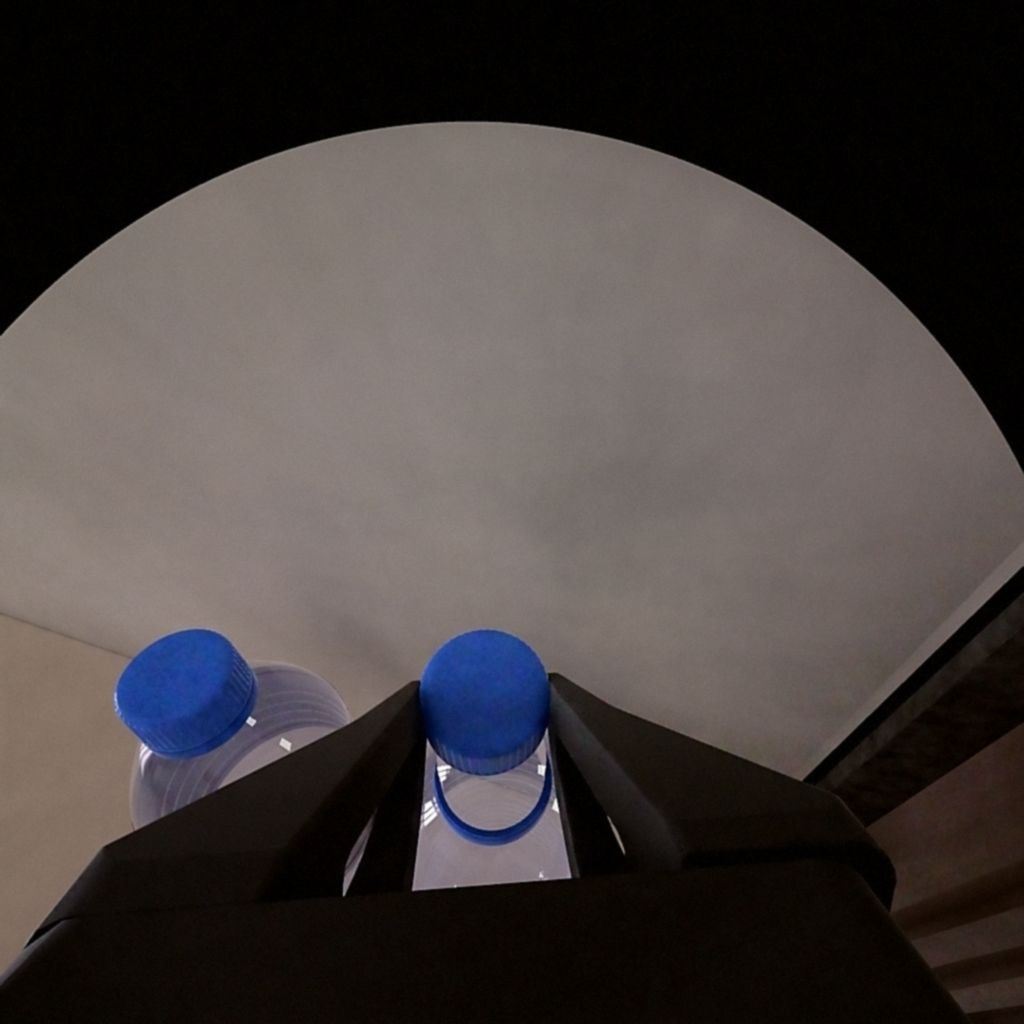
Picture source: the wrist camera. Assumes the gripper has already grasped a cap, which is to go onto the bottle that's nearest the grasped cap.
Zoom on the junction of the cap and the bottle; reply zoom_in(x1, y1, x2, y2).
zoom_in(370, 620, 620, 870)
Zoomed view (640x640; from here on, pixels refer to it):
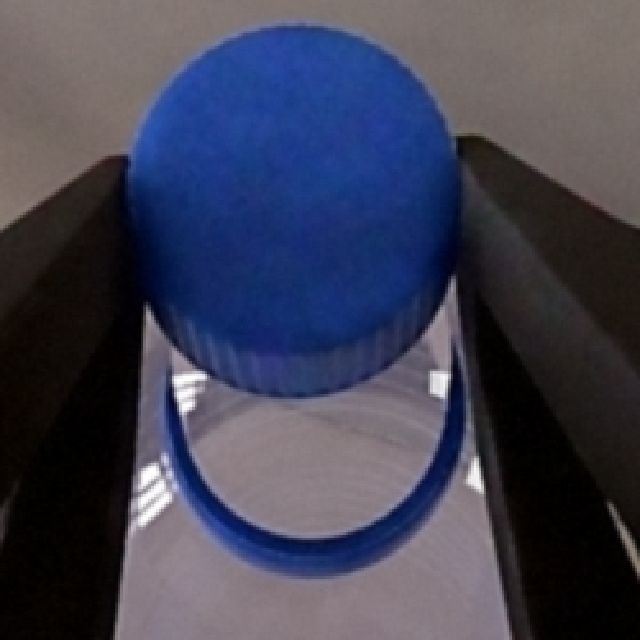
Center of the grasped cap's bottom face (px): (297, 224)
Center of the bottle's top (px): (311, 345)
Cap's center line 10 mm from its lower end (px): (294, 184)
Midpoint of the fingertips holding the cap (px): (298, 206)
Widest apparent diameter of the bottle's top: 290 px
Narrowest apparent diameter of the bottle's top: 275 px
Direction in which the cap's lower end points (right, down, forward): [-0.01, 0.63, 0.77]
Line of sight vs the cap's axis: 19 deg
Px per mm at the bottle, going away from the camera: 11.1
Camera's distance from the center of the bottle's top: 13.6 cm
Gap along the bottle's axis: 8.2 mm
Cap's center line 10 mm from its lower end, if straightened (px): (293, 170)
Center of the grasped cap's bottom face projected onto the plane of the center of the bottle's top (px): (299, 264)
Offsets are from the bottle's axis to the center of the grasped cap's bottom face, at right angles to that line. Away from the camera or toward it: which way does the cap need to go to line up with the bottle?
toward
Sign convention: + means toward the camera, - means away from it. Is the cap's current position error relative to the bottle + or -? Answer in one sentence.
The error is -.
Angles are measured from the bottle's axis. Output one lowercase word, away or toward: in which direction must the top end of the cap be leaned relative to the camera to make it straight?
away
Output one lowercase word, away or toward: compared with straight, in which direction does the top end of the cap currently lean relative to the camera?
toward
